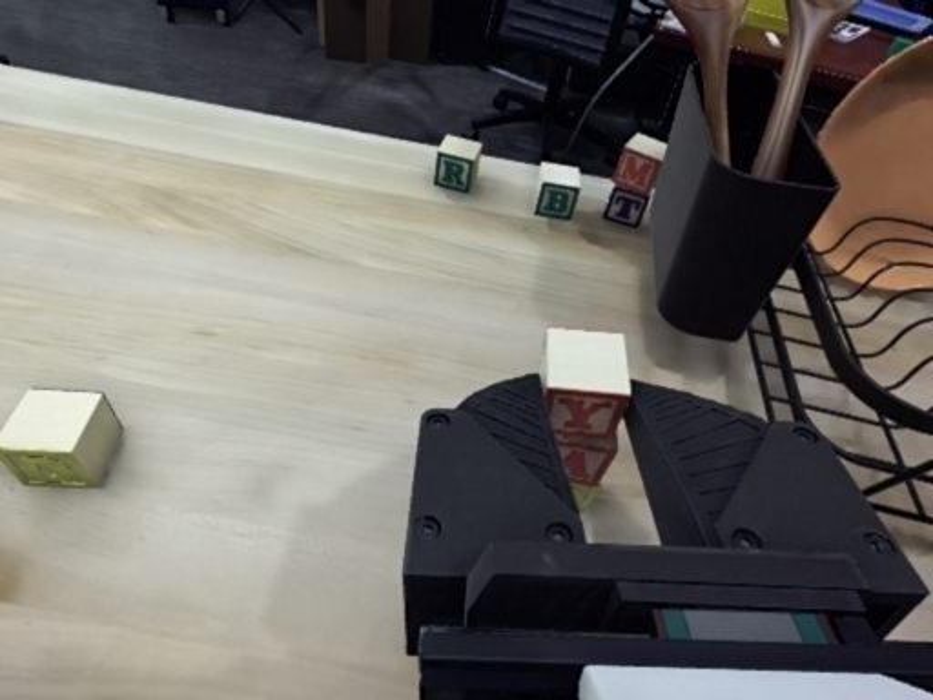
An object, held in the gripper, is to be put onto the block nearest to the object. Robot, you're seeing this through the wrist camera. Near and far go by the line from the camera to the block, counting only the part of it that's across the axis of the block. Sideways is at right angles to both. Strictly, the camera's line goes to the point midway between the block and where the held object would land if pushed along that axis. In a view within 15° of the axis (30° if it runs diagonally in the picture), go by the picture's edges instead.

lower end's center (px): (573, 405)
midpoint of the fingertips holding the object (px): (583, 371)
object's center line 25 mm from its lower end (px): (585, 366)
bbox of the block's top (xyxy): [545, 379, 619, 451]
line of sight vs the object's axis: 37°
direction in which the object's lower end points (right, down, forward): [-0.02, 0.66, 0.75]
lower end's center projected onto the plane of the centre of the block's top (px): (571, 409)
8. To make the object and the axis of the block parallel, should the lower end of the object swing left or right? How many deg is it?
left, 5°
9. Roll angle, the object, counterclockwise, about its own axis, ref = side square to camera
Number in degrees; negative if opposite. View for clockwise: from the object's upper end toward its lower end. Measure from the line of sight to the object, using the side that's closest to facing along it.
15
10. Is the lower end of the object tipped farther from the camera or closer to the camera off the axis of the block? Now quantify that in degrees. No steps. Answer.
farther, 5°
